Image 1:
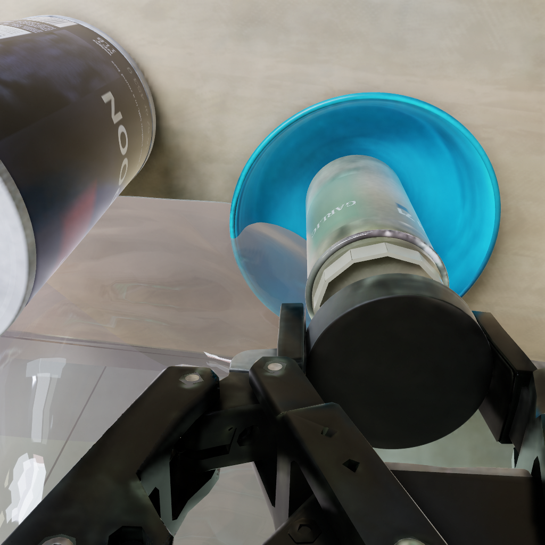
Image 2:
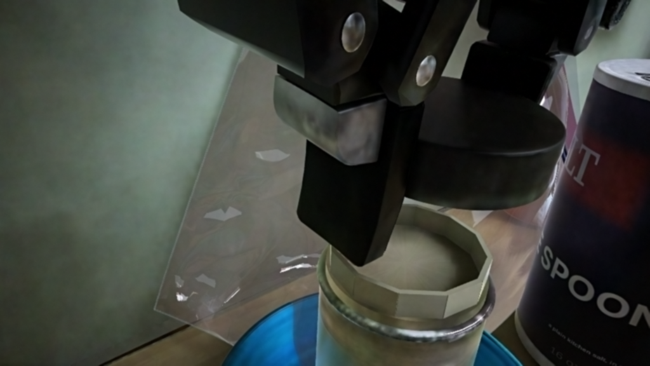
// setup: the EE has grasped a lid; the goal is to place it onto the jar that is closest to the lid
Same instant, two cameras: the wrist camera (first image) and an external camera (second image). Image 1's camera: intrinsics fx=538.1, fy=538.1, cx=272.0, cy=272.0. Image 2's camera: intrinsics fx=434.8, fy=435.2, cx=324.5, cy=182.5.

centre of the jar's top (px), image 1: (380, 311)
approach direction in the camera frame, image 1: [0.04, -0.48, 0.88]
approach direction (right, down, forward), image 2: [-0.05, 0.89, 0.45]
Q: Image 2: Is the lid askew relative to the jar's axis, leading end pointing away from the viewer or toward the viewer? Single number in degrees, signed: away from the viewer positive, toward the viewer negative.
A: 3
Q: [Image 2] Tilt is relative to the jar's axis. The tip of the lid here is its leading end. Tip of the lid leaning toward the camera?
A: No
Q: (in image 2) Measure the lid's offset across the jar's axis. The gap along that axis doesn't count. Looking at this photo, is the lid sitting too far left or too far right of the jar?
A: It's sitting too far right.
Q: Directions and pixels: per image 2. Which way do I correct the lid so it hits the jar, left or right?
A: left
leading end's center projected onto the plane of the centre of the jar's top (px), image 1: (377, 302)
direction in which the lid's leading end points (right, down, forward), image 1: [0.03, -0.41, 0.91]
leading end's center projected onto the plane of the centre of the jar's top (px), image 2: (422, 245)
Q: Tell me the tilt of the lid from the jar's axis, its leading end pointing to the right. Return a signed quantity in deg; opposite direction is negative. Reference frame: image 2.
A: -3
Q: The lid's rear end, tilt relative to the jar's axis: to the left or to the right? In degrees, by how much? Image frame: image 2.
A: 3 deg right
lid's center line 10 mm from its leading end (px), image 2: (448, 114)
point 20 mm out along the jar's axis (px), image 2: (419, 176)
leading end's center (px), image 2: (438, 153)
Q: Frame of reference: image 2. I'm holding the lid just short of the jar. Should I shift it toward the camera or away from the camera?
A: I should shift it away from the camera.
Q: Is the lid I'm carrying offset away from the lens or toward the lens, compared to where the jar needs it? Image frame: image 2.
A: It's offset toward the lens.
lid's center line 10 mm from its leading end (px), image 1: (396, 372)
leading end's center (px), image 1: (390, 352)
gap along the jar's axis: 27.2 mm
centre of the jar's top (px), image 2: (408, 241)
